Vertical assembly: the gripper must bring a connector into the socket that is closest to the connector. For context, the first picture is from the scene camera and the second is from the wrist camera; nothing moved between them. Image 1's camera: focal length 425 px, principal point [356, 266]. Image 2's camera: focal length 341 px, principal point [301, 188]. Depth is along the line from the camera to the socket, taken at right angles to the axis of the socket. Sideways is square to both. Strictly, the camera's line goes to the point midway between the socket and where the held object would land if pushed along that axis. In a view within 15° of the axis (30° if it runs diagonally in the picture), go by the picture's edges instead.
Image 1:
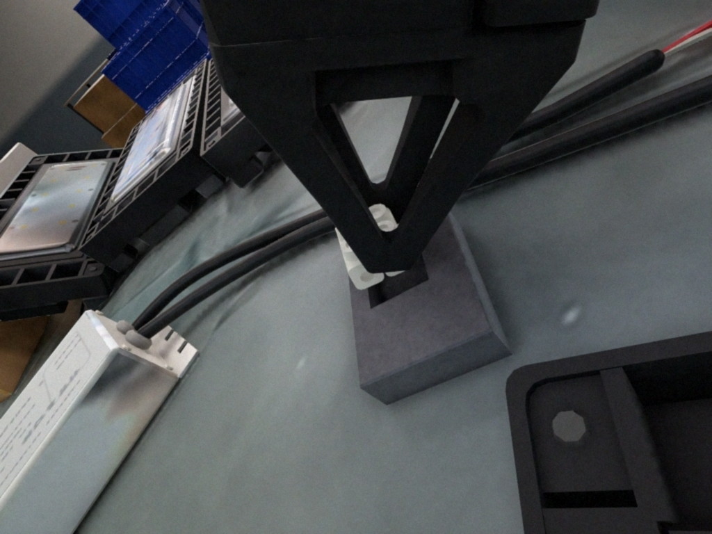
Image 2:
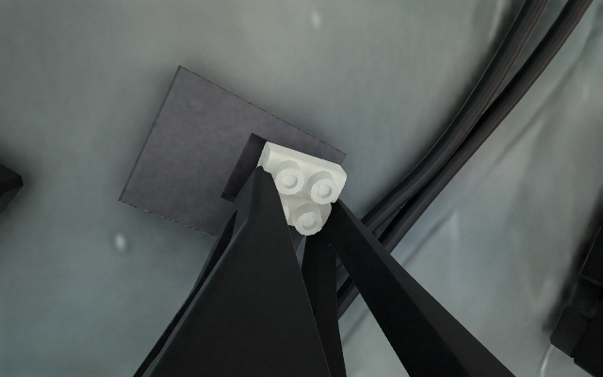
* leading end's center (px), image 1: [378, 257]
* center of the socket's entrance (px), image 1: [393, 267]
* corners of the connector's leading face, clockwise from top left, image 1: [346, 249], [396, 226], [415, 266], [359, 291]
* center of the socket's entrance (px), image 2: [272, 181]
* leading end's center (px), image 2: [291, 180]
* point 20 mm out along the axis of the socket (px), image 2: [285, 198]
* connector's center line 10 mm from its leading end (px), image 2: [296, 195]
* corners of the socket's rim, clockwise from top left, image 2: [251, 132], [320, 167], [290, 226], [220, 197]
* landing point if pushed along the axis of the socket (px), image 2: [288, 178]
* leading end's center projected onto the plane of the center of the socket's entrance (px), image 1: [383, 262]

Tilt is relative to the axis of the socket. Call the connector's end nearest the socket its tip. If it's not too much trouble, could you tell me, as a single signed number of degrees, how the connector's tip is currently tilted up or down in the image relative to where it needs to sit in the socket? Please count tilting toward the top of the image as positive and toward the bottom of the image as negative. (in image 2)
+13°

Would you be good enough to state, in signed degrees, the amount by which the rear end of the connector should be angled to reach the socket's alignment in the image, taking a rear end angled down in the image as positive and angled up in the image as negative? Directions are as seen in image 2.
-13°

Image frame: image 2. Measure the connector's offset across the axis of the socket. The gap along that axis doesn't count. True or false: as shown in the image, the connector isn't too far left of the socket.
True

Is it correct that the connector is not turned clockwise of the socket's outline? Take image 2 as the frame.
Yes

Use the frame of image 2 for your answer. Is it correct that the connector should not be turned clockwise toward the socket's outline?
No

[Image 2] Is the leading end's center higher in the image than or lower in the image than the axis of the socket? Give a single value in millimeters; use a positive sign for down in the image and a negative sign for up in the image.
-0.7

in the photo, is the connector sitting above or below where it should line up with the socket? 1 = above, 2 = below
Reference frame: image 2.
1

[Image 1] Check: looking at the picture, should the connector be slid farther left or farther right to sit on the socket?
Farther right
